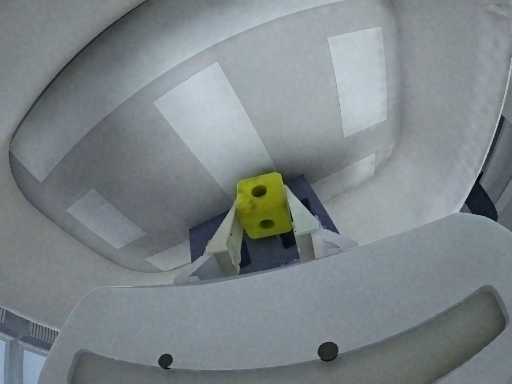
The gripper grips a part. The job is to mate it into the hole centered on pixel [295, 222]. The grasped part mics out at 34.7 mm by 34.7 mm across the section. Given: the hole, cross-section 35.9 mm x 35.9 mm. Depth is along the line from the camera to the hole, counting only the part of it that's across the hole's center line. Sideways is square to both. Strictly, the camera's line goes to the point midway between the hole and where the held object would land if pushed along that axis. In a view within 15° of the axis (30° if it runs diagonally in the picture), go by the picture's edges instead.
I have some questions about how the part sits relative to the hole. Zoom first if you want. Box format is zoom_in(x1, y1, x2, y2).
zoom_in(180, 130, 350, 300)
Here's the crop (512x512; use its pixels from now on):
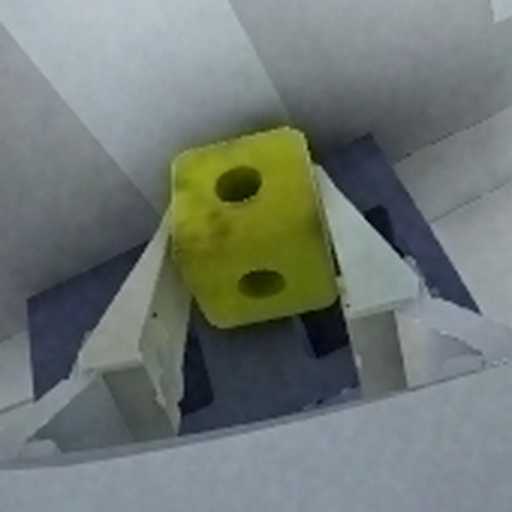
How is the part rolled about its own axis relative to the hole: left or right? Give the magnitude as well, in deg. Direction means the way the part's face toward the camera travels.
11° left
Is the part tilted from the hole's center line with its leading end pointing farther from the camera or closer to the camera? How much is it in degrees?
0°
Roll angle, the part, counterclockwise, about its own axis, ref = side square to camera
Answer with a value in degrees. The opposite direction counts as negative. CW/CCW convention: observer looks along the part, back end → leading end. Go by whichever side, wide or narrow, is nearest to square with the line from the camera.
-11
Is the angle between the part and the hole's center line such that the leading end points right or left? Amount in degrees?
7° left
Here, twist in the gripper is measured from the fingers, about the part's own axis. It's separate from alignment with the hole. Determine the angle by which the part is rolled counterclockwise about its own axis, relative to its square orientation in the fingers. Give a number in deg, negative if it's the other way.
-2
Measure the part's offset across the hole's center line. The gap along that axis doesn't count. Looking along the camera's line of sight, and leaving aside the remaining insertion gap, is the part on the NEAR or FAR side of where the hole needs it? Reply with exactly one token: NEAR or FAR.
FAR
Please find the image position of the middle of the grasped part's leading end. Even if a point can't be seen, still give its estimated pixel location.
(270, 268)
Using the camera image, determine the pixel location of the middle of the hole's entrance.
(349, 278)
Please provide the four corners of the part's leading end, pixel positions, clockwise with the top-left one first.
(208, 234), (321, 208), (341, 307), (213, 333)
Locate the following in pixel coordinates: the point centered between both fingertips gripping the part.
(253, 212)
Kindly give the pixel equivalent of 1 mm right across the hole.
3.8
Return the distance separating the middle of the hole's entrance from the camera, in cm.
17.6 cm
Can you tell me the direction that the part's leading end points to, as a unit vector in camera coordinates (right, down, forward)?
[0.26, 0.66, 0.70]
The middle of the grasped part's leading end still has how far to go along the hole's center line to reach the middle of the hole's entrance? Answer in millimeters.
2.7 mm
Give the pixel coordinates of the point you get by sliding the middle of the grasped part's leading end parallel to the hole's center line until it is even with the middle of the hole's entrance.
(273, 273)
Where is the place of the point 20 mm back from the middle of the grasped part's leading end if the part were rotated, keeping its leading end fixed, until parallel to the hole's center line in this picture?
(244, 227)
